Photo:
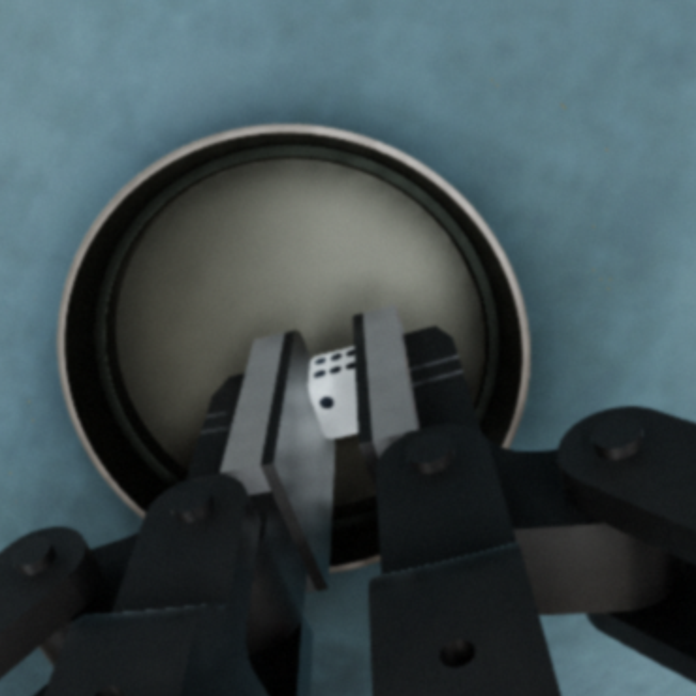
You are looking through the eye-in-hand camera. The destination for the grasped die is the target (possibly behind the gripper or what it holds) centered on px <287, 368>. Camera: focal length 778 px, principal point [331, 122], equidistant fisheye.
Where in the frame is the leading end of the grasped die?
[346, 373]

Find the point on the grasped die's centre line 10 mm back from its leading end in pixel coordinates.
[346, 407]

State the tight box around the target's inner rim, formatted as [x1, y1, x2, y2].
[64, 132, 521, 567]

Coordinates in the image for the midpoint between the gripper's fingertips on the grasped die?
[342, 395]

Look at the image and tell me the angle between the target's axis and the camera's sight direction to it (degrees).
18

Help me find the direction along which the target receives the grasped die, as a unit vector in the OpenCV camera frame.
[0.04, 0.02, 1.00]

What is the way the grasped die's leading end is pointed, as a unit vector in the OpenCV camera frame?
[0.02, -0.22, 0.98]

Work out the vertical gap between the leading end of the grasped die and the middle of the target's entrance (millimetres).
3.6

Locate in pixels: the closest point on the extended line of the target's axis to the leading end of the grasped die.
[285, 375]

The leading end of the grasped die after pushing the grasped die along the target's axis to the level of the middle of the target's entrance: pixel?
[346, 367]

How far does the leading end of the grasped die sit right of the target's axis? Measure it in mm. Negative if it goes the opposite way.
9.8

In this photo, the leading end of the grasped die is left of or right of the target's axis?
Right

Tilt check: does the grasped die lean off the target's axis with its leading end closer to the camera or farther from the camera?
Closer

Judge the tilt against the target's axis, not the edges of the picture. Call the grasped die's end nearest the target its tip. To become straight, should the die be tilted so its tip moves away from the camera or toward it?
It should be tilted so its tip moves away from the camera.

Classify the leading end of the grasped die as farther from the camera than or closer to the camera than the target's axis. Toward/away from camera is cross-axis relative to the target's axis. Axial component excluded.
Closer

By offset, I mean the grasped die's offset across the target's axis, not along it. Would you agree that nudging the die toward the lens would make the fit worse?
Yes

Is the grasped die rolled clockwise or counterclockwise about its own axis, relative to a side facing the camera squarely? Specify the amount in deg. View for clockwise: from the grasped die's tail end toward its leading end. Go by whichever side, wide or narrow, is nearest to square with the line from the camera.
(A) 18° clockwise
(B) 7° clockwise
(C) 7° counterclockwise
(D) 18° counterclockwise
D
